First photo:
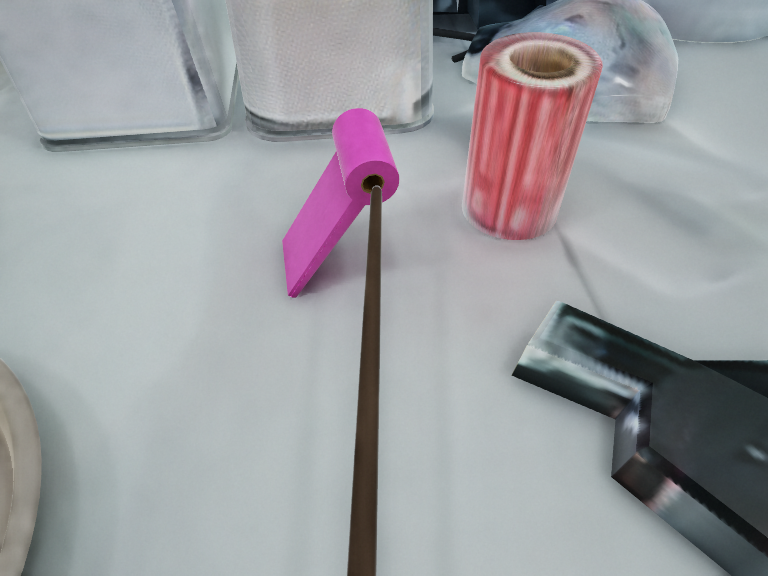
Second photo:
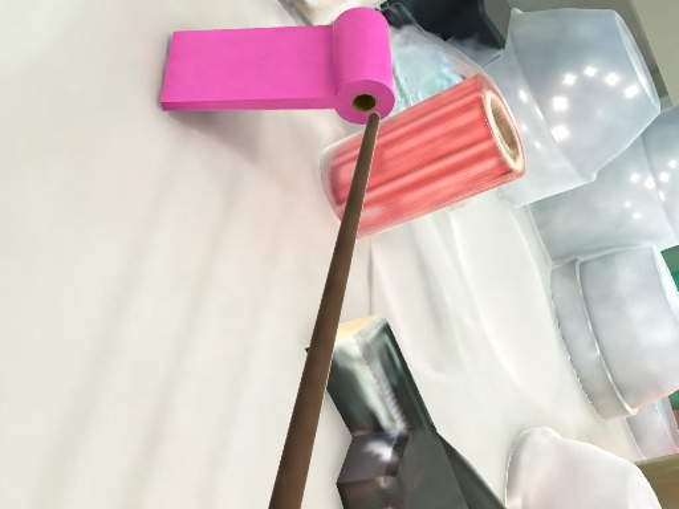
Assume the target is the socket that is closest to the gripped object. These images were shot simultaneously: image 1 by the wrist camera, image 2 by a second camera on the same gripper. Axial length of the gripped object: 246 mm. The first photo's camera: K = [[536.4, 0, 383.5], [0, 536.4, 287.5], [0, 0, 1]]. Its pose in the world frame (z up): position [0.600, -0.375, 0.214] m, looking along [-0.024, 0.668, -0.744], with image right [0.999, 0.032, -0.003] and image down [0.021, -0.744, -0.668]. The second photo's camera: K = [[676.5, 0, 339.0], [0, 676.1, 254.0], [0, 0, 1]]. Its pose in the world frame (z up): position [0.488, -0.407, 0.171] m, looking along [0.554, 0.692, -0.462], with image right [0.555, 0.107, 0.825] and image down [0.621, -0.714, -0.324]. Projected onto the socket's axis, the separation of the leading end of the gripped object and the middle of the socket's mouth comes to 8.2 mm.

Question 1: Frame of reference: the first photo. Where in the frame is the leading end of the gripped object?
x=376, y=188
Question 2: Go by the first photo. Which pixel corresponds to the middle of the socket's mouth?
x=372, y=183
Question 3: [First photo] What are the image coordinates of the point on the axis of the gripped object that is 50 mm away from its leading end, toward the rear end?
x=372, y=298
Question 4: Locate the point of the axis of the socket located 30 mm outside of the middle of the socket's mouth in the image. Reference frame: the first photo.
x=388, y=235
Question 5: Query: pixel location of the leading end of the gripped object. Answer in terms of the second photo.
x=374, y=115
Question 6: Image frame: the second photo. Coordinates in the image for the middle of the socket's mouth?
x=364, y=102
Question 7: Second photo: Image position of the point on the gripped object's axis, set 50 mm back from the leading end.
x=350, y=221
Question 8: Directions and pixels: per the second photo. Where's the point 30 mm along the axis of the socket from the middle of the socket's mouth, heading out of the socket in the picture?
x=368, y=169
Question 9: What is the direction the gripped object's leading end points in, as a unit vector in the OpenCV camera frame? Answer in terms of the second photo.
[0.17, -0.75, 0.64]
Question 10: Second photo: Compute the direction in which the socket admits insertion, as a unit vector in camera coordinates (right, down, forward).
[-0.02, -0.84, 0.55]
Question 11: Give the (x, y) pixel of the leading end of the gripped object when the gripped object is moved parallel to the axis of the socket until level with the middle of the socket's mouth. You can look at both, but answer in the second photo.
x=373, y=98
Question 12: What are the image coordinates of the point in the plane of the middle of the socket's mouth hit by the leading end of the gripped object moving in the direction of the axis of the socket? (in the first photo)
x=372, y=175
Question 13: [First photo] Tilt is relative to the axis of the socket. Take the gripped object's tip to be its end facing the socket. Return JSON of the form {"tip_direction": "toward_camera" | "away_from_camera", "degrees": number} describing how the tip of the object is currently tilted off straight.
{"tip_direction": "toward_camera", "degrees": 2.5}
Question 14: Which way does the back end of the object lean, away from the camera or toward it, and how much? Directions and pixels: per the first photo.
Away from the camera, 2.5 degrees.
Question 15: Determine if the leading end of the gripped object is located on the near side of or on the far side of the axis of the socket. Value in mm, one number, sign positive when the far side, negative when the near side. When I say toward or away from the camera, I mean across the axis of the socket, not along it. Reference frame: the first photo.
-4
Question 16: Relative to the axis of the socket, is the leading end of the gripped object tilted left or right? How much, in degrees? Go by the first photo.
right, 13.1 deg
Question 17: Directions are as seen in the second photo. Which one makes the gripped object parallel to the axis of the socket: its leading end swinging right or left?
left
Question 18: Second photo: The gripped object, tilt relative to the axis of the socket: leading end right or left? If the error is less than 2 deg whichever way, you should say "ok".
right
